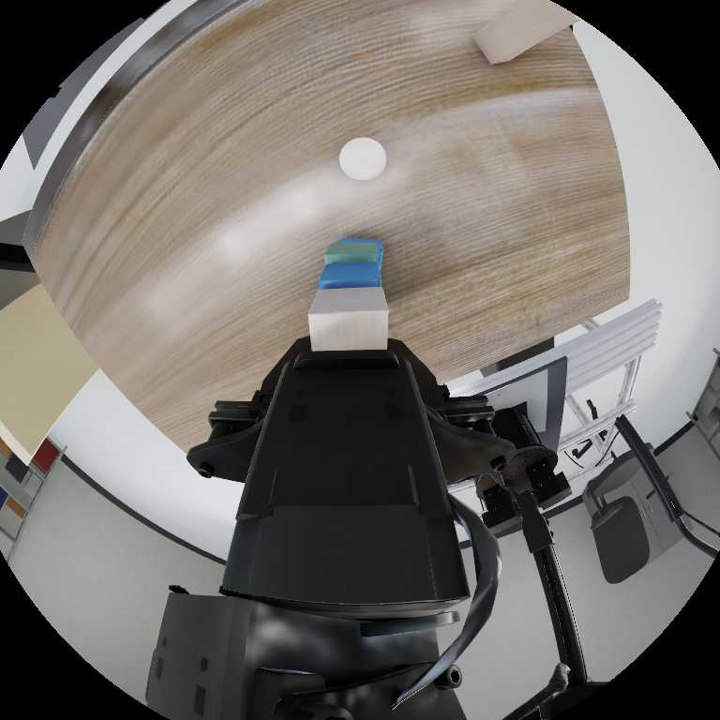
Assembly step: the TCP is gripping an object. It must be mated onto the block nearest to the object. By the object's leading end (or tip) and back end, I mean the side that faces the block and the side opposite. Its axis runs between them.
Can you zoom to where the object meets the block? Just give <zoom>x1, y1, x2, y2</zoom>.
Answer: <zoom>250, 220, 450, 420</zoom>
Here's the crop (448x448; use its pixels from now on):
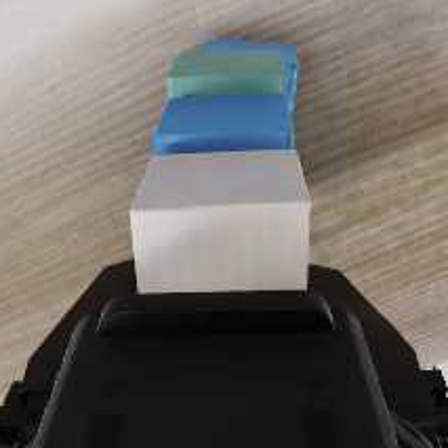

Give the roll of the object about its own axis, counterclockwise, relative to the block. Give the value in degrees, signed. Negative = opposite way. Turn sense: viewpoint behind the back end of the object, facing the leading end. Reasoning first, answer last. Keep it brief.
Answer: Across its leading end, its midline runs from [161, 280] to [293, 278]
Matched to the block, that would run from [162, 281] to [293, 278]
So it's rolled about 0°
So: 0

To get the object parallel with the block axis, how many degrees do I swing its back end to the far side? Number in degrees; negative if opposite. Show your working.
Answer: Leading end at [227, 279]
10 mm back along its center line: [226, 302]
If it were straight, that would be at [226, 305]
The difference has a component of 2.2 px to the near side
At about 3.93 px/mm, that's 2.2 / 3.93 = 0.6 mm
Its back end leans asin(0.6 / 10) = 3° that way, so its leading end points to the far side
So: 3

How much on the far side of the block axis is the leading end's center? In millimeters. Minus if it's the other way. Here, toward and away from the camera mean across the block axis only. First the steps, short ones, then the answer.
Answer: Leading end at [227, 279], block at [227, 261]
Gap along the axis ≈ 4.6 mm
Pushed straight on, it lands at [227, 269]
Its miss has a component of 7.7 px to the far side
Scale that way ≈ 3.75 px/mm
Offset = 7.7 / 3.75 = 2.1 mm
So: 2.1

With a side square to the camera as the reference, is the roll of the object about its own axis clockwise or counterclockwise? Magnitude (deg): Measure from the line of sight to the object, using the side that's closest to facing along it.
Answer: Counterclockwise, 3°
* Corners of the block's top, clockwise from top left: [150, 133], [295, 129], [289, 364], [173, 367]
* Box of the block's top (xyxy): [150, 129, 295, 367]
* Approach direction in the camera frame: [-0.01, -0.58, 0.82]
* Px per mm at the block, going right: 4.4
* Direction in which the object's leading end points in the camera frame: [-0.01, -0.53, 0.85]
